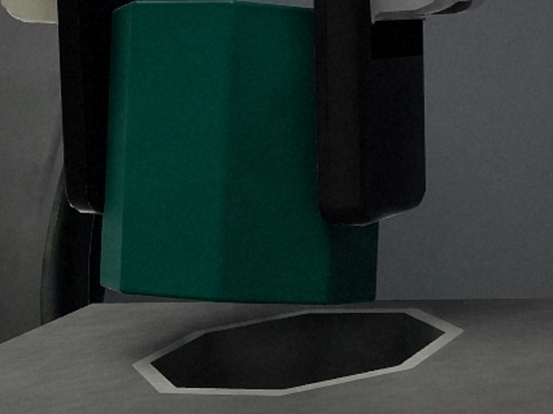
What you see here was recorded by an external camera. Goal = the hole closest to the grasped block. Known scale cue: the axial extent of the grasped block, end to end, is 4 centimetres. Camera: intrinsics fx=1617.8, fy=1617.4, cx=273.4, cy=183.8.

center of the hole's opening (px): (296, 347)
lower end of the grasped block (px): (236, 294)
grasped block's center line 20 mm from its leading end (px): (243, 154)
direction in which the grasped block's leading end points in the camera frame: [-0.05, 1.00, -0.01]
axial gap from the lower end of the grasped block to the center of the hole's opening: 7 mm
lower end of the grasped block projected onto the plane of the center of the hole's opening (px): (243, 342)
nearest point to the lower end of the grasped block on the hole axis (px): (290, 297)
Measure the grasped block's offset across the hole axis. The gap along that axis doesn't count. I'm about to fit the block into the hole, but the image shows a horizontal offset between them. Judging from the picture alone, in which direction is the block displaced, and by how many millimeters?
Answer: Left, 7 mm.
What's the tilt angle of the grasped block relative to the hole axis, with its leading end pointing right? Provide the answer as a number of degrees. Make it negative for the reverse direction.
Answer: -10
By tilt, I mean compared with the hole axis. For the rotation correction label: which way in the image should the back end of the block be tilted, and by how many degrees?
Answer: Left, 10°
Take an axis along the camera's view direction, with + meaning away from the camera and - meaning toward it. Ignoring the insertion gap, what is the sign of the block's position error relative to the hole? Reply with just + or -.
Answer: +
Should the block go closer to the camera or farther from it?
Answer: Closer
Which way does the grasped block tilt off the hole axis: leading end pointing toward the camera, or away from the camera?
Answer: toward
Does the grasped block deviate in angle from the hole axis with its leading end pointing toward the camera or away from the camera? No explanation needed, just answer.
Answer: toward
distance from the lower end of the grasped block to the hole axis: 10 mm
